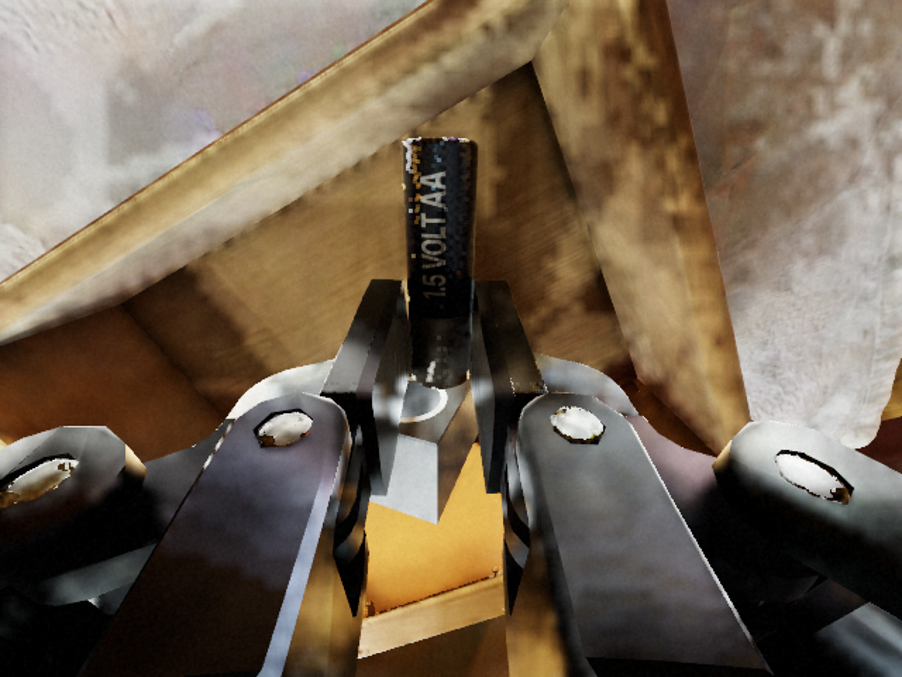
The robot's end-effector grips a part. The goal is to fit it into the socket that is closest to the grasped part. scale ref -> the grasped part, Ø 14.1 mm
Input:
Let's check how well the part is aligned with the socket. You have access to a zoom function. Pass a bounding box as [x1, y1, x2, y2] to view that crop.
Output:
[250, 100, 560, 410]
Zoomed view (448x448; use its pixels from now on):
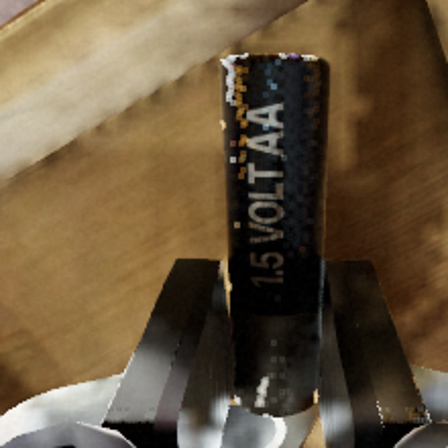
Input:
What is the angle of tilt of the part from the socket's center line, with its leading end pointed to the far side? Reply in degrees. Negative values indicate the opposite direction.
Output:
-1
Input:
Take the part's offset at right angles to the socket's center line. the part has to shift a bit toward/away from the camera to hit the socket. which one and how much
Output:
toward, 4.0 mm
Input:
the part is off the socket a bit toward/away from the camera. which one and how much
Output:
away, 4.0 mm
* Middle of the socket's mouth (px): (230, 429)
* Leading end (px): (276, 402)
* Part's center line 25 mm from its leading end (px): (275, 256)
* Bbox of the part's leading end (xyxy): [235, 382, 316, 425]
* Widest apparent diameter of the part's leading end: 81 px
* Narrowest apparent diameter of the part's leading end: 43 px
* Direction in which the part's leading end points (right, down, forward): [-0.01, 0.91, 0.42]
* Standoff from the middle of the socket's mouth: 2.4 mm
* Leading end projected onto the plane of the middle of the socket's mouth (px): (276, 414)
